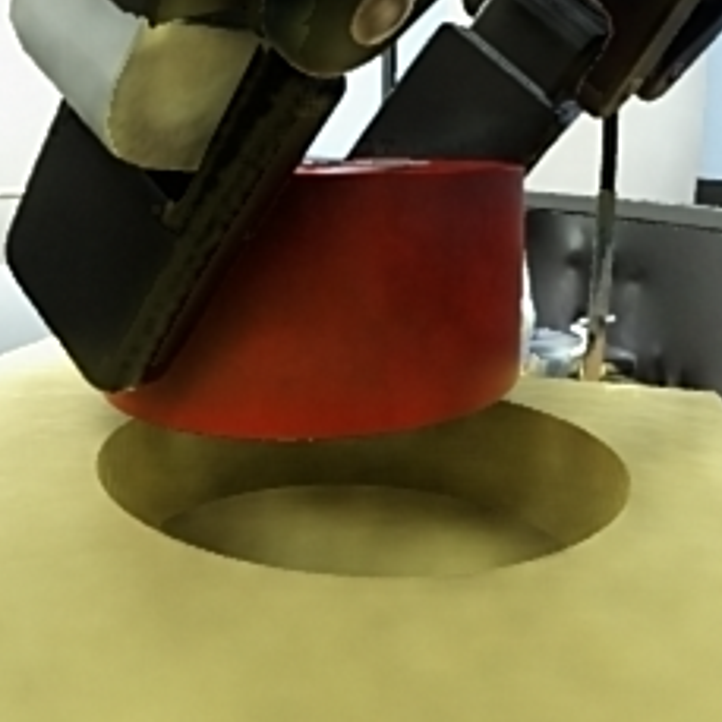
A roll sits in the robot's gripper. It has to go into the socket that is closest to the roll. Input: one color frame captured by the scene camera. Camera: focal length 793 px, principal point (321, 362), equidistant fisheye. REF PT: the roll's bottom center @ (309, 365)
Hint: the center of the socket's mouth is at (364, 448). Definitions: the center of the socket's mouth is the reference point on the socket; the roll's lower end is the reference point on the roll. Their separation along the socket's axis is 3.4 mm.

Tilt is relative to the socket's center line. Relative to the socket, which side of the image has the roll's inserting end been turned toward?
Right
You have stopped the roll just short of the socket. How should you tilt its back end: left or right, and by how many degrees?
Right, 3°
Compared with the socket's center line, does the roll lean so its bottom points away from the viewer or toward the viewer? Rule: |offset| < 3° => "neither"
neither
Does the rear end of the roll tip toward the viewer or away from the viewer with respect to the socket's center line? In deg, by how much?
toward, 2°
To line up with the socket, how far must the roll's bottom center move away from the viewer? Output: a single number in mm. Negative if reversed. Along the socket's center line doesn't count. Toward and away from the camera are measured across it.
-20.3
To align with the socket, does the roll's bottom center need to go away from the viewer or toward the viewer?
toward
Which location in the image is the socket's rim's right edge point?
(616, 453)
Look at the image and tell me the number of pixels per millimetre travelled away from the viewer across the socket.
3.4
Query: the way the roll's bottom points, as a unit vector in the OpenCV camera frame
[0.03, 0.96, 0.27]
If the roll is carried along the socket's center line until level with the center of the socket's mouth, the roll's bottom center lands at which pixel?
(308, 392)
